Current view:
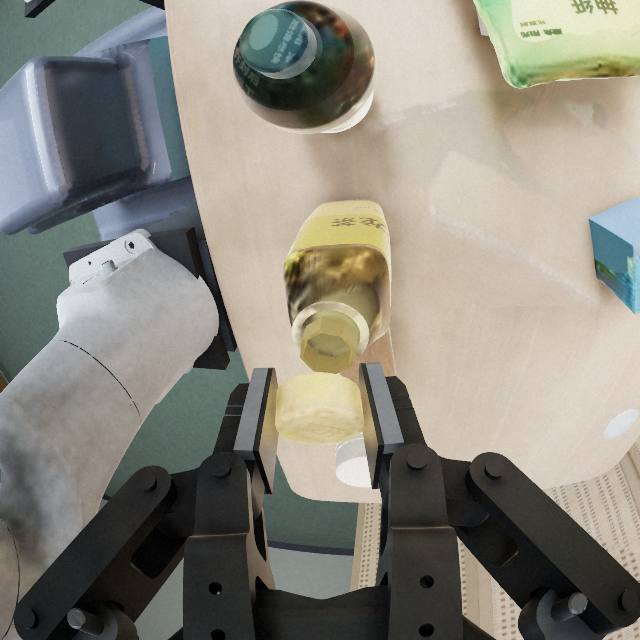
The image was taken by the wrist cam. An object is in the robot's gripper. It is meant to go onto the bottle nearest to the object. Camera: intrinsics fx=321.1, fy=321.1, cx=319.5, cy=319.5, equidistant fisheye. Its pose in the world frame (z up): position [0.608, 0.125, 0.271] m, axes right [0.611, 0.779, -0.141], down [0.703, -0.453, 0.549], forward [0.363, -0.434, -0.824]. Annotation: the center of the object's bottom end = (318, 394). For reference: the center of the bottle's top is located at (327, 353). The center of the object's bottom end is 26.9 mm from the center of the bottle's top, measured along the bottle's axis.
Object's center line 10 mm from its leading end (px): (318, 419)
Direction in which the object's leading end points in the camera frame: [-0.01, -0.71, 0.70]
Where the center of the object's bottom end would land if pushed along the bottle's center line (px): (327, 347)
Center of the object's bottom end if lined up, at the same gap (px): (318, 400)
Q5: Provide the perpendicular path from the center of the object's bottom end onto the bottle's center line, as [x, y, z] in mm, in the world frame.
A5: [2.6, -2.0, 0.0]
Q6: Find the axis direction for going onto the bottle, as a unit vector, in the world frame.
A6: [0.00, 0.00, -1.00]
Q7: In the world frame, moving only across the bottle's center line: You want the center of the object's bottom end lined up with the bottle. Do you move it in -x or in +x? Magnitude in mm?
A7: 2.6 mm +x
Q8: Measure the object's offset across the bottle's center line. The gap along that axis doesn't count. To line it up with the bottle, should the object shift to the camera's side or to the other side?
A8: the other side
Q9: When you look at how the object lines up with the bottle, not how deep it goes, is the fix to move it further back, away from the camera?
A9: Yes
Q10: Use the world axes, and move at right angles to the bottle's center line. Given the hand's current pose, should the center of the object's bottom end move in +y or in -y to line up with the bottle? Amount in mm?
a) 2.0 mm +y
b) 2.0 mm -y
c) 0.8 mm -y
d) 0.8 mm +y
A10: b
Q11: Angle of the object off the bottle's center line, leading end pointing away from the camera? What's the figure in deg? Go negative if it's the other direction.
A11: -11
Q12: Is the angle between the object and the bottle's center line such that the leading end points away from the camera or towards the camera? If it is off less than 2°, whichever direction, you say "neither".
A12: Towards
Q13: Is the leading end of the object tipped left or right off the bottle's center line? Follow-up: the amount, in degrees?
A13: 10° left
